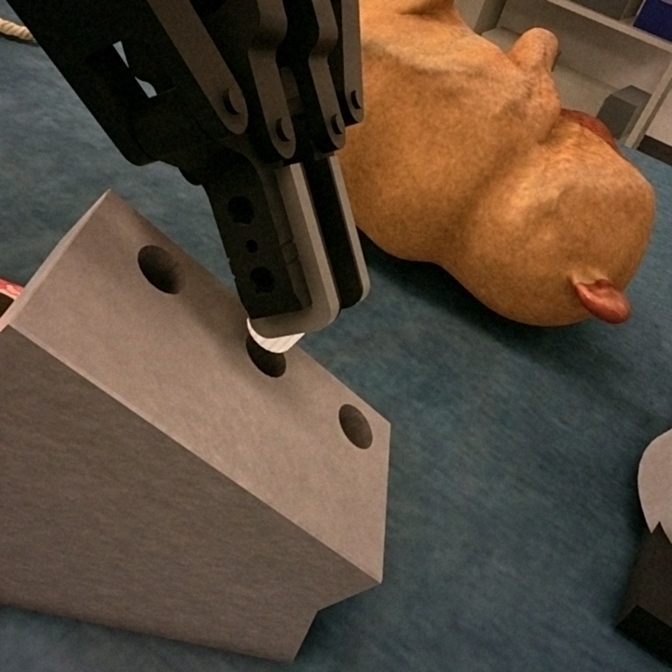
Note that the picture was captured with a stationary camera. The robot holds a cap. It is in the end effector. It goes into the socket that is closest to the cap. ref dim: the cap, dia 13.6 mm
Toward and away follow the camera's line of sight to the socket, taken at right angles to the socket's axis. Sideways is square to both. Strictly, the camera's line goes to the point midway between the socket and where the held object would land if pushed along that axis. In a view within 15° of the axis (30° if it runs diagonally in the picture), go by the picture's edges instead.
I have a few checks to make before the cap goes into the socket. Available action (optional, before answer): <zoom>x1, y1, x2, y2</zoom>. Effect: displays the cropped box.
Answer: <zoom>200, 290, 320, 410</zoom>
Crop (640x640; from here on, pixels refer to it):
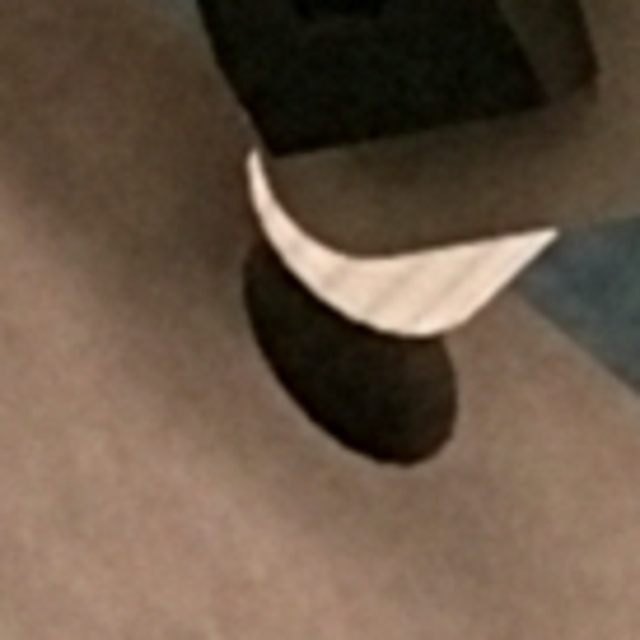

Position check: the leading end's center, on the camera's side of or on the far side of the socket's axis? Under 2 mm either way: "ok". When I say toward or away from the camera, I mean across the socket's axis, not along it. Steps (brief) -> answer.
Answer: Leading end at [350, 235], socket at [352, 340]
Gap along the axis ≈ 5.8 mm
Pushed straight in, it lands at [273, 292]
Its miss has a component of 35.1 px towards the camera
Scale that way ≈ 11.49 px/mm
Offset = 35.1 / 11.49 = 3.1 mm
=> Camera's side

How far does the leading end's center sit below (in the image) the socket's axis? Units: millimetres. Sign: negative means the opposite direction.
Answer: -4.3

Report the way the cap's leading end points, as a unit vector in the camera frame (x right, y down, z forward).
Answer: [-0.64, 0.59, 0.49]

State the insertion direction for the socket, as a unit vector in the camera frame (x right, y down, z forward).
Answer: [-0.72, 0.49, 0.49]

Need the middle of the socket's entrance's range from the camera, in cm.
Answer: 19.2 cm
